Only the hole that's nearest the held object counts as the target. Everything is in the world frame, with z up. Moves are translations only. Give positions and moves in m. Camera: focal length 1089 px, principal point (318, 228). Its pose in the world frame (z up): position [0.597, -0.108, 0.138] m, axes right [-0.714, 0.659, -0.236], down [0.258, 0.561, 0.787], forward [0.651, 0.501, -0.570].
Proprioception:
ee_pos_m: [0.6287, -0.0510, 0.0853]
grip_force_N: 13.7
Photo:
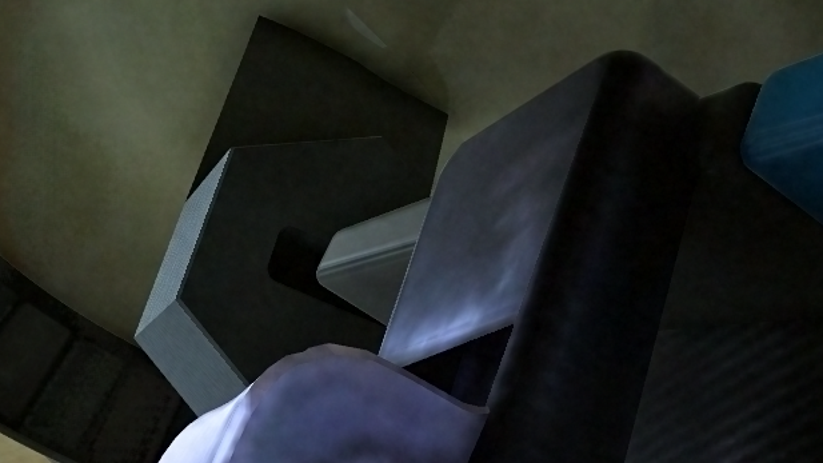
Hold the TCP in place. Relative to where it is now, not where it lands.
[0.0000, 0.0000, 0.0000]
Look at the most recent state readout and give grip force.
13.7 N
